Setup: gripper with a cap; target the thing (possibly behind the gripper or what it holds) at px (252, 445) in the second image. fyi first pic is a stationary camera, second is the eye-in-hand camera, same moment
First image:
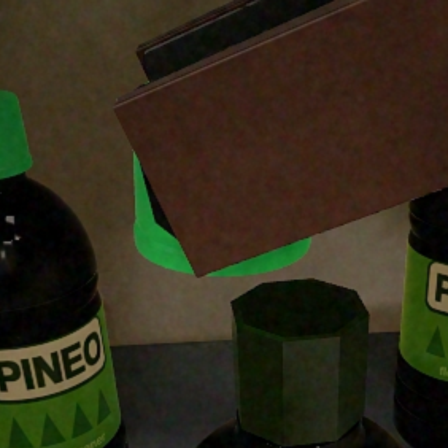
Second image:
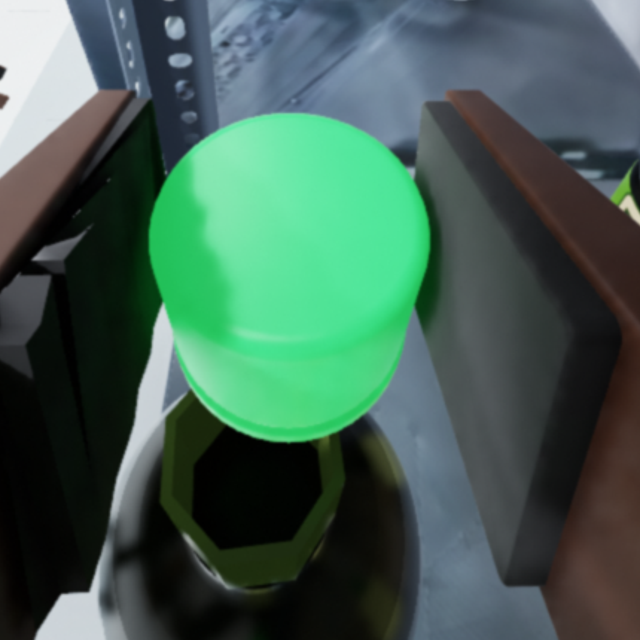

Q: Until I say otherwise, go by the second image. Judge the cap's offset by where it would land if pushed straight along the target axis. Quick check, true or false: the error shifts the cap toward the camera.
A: False

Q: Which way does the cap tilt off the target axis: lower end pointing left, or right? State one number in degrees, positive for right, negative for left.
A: 0.6

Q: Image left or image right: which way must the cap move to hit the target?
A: Image left

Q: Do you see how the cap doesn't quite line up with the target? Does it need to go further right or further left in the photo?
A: It needs to go further left.

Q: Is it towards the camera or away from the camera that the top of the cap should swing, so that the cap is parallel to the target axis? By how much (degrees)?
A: 3.3° away
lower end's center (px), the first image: (223, 240)
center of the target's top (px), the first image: (297, 307)
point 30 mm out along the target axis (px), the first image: (295, 135)
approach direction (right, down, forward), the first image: [0.04, 0.85, 0.53]
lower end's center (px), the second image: (289, 313)
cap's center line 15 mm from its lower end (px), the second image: (289, 258)
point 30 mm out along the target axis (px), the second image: (240, 345)
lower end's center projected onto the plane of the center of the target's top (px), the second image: (289, 350)
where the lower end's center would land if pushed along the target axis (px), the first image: (226, 299)
